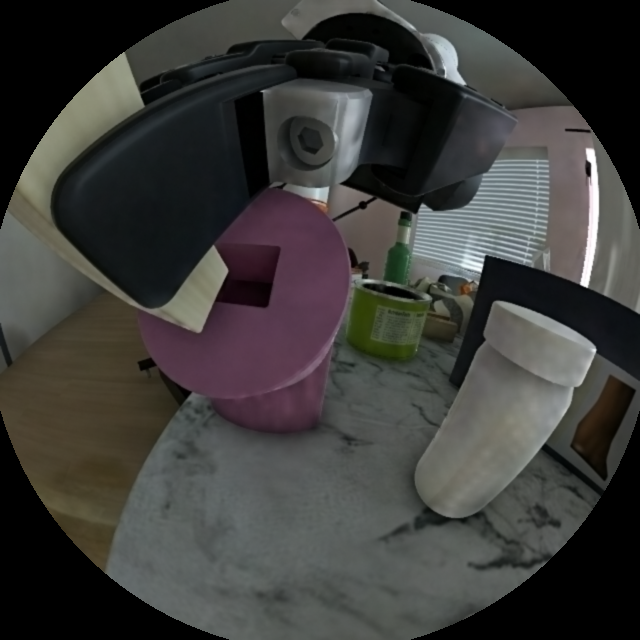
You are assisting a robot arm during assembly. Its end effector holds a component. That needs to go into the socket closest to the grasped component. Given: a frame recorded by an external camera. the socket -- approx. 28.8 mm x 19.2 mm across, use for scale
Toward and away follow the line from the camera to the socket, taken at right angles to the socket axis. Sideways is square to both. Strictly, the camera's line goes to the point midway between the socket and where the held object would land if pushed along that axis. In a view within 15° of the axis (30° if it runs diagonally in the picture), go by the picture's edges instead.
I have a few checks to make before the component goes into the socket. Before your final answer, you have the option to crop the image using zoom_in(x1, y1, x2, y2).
zoom_in(50, 160, 310, 420)
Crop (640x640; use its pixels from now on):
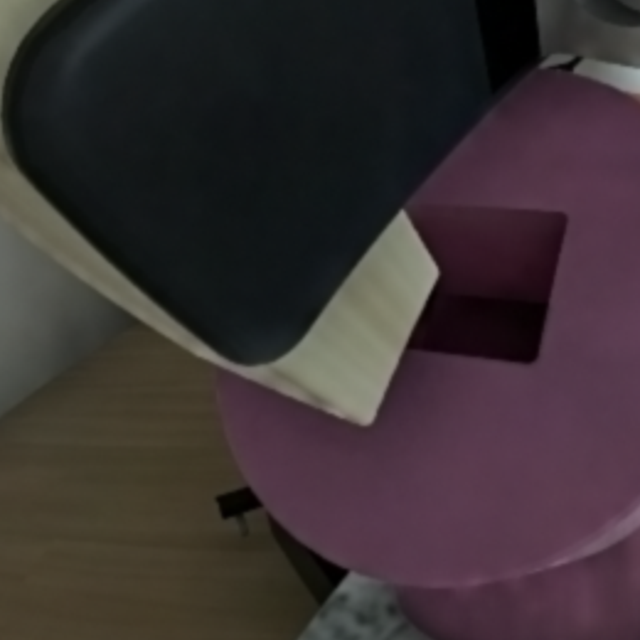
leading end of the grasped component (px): (304, 314)
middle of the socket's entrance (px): (437, 273)
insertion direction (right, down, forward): [-0.02, 0.25, 0.97]
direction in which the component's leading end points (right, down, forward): [-0.04, 0.31, 0.95]
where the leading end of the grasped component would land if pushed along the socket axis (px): (370, 360)
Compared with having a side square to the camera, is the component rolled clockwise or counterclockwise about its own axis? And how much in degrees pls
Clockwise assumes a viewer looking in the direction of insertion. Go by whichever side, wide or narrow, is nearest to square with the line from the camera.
counterclockwise, 17°
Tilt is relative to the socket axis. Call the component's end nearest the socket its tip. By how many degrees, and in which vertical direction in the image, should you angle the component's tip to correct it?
4° up
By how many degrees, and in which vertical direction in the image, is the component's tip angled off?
4° down
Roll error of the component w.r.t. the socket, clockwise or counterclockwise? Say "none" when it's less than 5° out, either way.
clockwise
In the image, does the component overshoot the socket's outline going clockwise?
Yes.
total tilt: 4°
